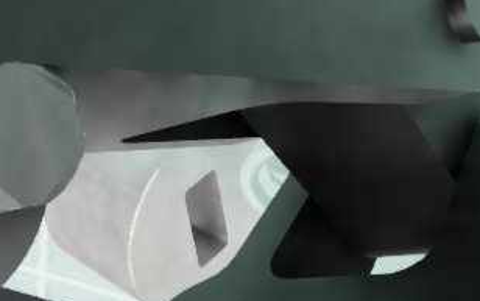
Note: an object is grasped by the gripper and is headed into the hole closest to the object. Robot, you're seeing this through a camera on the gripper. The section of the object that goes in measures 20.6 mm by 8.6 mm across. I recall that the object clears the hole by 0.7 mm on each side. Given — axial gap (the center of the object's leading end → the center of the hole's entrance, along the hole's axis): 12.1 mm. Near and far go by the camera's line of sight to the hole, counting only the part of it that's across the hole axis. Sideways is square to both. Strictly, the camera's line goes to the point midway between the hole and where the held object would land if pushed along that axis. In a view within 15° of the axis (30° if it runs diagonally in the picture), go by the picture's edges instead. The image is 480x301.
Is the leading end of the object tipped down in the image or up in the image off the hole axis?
Down
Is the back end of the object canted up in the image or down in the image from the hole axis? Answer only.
Up
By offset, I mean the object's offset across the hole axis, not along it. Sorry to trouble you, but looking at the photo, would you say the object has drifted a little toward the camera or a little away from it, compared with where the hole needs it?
toward
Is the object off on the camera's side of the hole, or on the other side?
the camera's side
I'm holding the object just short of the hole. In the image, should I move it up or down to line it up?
down
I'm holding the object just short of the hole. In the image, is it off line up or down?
up
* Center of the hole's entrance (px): (207, 219)
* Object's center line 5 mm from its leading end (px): (270, 181)
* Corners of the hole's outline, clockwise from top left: (183, 191), (215, 167), (229, 244), (199, 270)
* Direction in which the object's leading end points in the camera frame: [-0.75, 0.24, 0.61]
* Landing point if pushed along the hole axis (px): (209, 166)
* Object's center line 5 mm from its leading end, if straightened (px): (269, 192)
